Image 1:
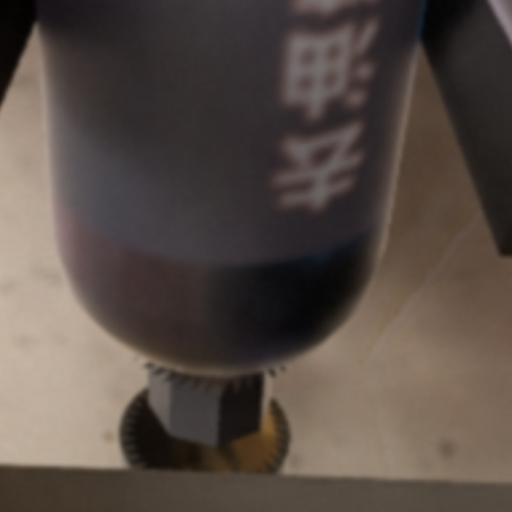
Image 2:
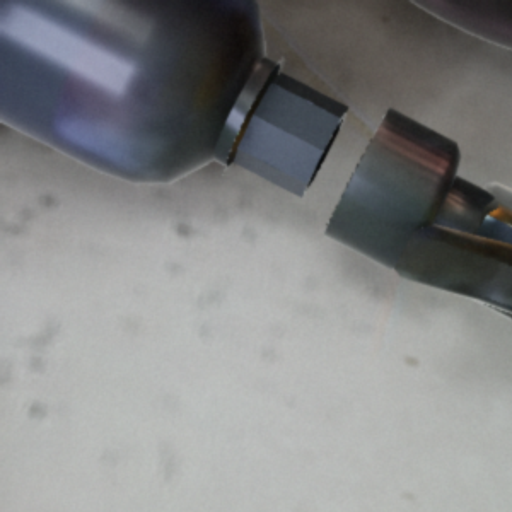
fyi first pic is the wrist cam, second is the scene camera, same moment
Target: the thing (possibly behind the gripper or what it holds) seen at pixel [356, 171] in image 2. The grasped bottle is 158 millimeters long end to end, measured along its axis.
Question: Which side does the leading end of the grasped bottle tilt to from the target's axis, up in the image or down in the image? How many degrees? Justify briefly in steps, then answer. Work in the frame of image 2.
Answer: Leading end at [325, 152]
50 mm back along its center line: [106, 39]
If it were straight, that would be at [106, 37]
The difference has a component of 2.0 px down in the image
At about 4.93 px/mm, that's 2.0 / 4.93 = 0.4 mm
Its tail end leans asin(0.4 / 50) = 0° that way
=> 0 deg
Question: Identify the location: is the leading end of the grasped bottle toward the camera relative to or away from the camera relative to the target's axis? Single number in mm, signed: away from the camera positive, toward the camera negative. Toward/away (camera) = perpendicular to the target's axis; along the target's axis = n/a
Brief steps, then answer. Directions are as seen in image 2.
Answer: Image 2: leading end at [325, 152], target at [356, 171]
Image 1: leading end at [210, 400], target at [205, 430]
Let g be the gap along the axis, d the offset away from image 2's camera, and s the offset downward in image 2
s ≈ -0.4 mm
In image 2 it looks 7.3 mm out along the axis: 1.0 g - 0.02 d = 7.3
In image 1 it looks 0.7 mm across the axis (right is positive): 0.62 d - 0.78 s = 0.7
Solving: g = 7.3 mm, d = 0.6 mm
=> 0.6
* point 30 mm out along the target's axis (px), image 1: [210, 298]
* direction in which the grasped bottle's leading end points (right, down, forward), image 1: [-0.04, 0.82, 0.58]
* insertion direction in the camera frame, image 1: [-0.04, 0.81, 0.59]
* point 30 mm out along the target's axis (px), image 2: [225, 102]
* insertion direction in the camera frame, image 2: [0.88, 0.46, 0.07]
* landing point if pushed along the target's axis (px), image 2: [357, 169]
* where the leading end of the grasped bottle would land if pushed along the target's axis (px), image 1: [209, 430]
